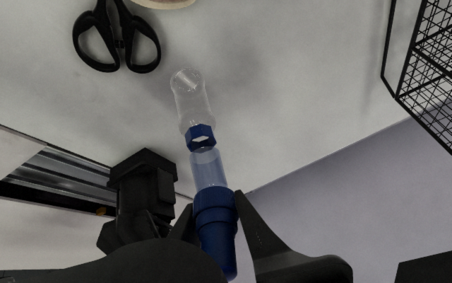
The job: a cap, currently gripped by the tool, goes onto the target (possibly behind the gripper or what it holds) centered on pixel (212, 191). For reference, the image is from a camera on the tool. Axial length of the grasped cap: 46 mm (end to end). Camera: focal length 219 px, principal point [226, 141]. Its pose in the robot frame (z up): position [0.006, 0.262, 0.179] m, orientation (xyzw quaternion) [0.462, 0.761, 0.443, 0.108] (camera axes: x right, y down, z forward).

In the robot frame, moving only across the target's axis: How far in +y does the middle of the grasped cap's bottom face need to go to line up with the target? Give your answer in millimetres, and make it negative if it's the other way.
-1.2
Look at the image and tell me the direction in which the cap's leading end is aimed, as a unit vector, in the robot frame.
[0.12, 0.27, -0.96]
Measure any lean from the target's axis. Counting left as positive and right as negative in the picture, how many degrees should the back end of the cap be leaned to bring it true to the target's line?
-8°
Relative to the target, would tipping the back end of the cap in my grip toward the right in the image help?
Yes
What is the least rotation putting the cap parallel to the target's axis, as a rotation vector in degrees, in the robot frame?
[-16, 7, 0]
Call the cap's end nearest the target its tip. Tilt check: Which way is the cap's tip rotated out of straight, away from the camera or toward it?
The tip is rotated 15° away from the camera.
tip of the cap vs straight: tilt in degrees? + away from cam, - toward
+15°
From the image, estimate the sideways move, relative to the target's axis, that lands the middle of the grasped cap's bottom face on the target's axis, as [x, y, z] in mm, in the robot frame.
[-1.1, -1.2, 0.0]
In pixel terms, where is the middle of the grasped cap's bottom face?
[215, 200]
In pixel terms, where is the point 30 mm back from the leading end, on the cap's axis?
[217, 246]
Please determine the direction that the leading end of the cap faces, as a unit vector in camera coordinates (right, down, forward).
[-0.08, -0.62, 0.78]
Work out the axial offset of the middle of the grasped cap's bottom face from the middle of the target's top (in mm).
5.5 mm
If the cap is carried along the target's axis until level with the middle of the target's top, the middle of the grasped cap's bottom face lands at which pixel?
[213, 192]
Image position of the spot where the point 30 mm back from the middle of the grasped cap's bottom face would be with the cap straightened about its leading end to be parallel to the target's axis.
[226, 249]
